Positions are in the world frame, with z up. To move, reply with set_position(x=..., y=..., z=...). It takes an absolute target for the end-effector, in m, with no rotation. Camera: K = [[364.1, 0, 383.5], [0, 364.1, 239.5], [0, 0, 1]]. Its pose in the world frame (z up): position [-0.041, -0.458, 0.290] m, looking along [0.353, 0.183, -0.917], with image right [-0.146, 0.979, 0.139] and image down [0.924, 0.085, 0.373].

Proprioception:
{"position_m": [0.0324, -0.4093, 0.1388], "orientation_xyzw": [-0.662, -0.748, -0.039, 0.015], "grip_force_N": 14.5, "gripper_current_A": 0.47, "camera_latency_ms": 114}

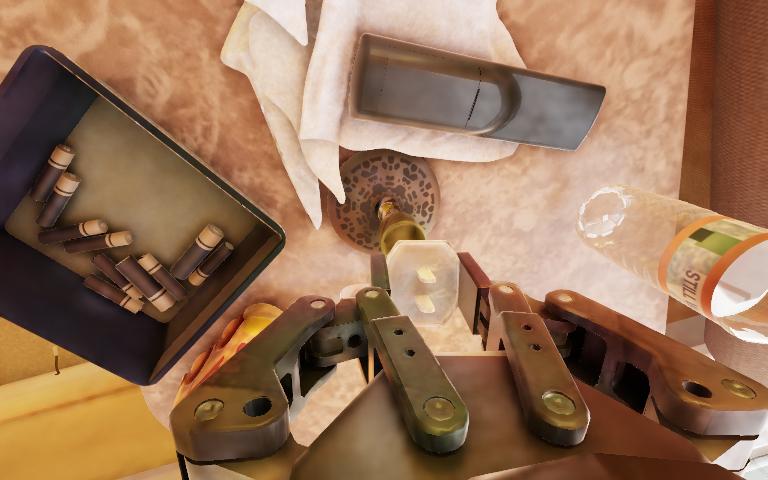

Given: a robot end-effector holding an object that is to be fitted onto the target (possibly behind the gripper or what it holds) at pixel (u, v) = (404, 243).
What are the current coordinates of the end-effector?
[0.0324, -0.4093, 0.1388]
